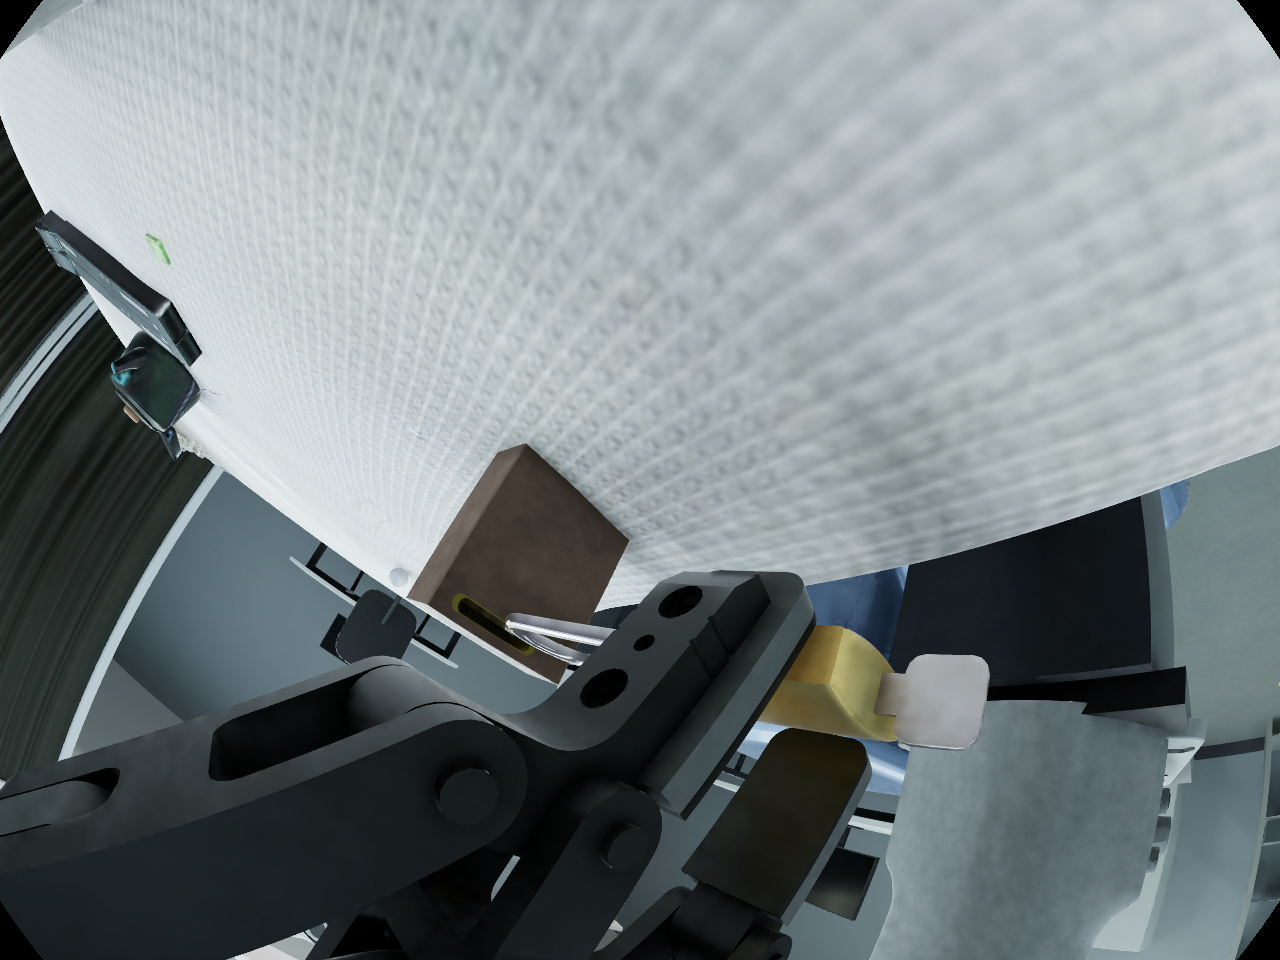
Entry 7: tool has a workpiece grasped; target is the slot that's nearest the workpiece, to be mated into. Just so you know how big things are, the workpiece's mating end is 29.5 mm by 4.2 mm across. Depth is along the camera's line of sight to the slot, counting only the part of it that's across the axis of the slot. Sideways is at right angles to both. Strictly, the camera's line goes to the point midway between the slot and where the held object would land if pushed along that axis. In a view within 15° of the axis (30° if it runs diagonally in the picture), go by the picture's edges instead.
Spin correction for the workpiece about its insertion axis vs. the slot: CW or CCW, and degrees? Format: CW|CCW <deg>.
CW 2
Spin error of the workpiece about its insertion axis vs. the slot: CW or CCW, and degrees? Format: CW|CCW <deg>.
CCW 2
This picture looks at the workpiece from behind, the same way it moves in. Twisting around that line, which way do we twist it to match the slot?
Clockwise.
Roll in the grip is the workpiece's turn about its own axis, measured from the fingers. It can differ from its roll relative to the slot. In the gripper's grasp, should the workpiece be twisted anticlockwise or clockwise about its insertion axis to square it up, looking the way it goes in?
Clockwise
